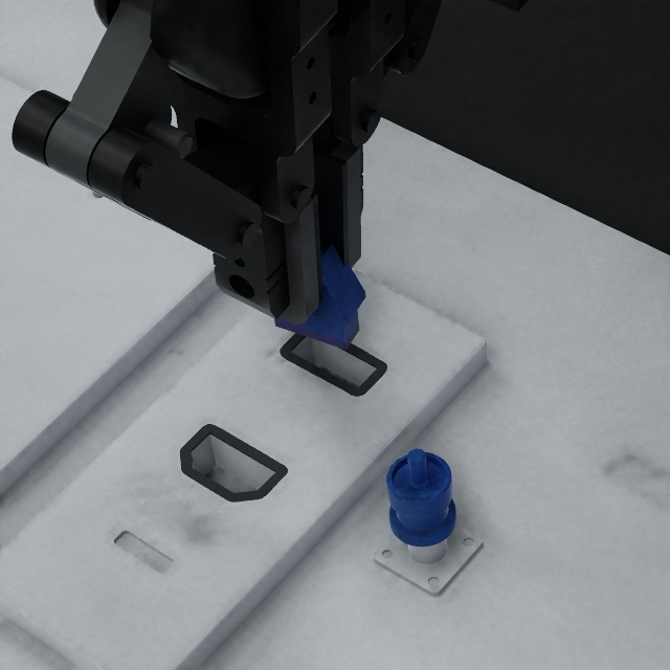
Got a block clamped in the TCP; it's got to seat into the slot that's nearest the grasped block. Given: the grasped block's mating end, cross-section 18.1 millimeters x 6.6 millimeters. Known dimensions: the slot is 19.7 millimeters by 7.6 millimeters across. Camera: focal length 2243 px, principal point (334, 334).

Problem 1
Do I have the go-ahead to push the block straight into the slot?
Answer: No. Turn the block 11.0° clockwise, as seen from its back end. Shift the block 3 mm right and 2 mm toward the camera. Then slide it straight in.
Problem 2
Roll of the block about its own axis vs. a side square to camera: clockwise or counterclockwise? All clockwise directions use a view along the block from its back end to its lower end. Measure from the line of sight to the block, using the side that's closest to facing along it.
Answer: Clockwise
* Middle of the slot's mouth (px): (333, 359)
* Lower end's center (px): (317, 328)
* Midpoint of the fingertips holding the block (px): (291, 255)
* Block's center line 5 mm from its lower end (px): (315, 313)
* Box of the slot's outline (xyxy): [289, 330, 378, 389]
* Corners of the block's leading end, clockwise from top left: (288, 306), (359, 329), (346, 350), (275, 326)
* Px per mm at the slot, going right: 4.4
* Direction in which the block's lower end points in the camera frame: [0.09, 0.65, 0.76]
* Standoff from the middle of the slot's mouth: 9 mm
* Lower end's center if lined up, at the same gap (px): (330, 332)
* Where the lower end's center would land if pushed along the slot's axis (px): (320, 355)
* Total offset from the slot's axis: 3 mm
